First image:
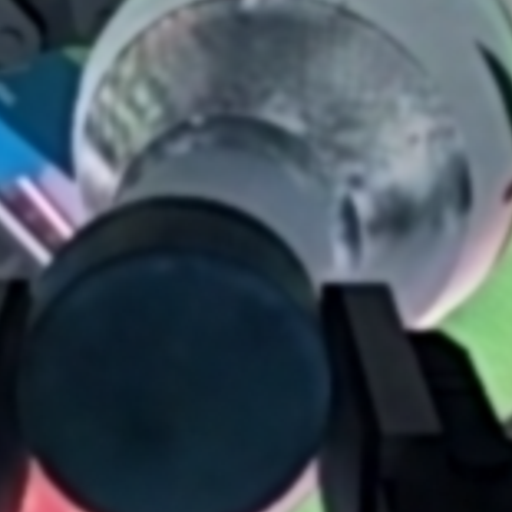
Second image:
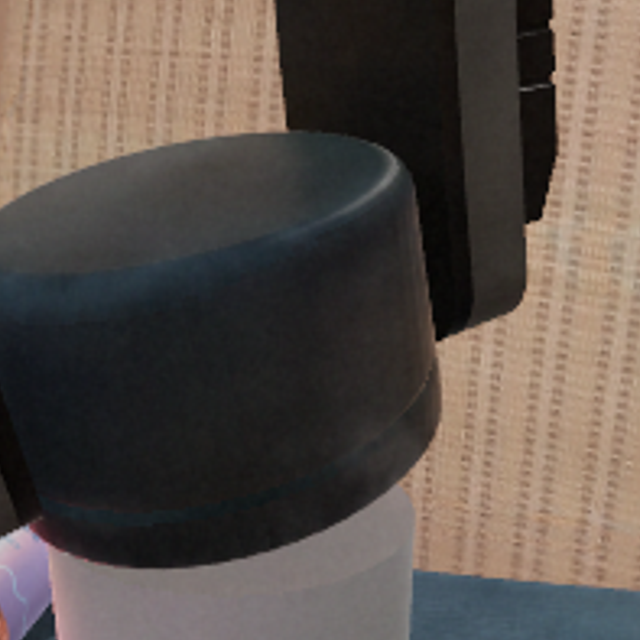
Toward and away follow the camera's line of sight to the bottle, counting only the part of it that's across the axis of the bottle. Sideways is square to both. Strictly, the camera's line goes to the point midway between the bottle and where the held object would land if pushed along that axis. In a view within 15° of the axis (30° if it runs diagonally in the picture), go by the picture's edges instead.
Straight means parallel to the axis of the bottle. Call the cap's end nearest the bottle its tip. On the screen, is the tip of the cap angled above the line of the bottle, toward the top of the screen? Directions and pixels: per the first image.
No
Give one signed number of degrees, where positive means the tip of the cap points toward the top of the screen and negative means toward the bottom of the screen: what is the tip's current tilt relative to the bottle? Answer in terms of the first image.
-3
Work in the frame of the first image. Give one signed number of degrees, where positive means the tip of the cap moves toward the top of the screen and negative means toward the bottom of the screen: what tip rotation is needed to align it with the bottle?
3
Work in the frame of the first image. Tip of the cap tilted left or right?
Left
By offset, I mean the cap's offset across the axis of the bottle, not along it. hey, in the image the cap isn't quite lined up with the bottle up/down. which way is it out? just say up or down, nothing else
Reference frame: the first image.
down
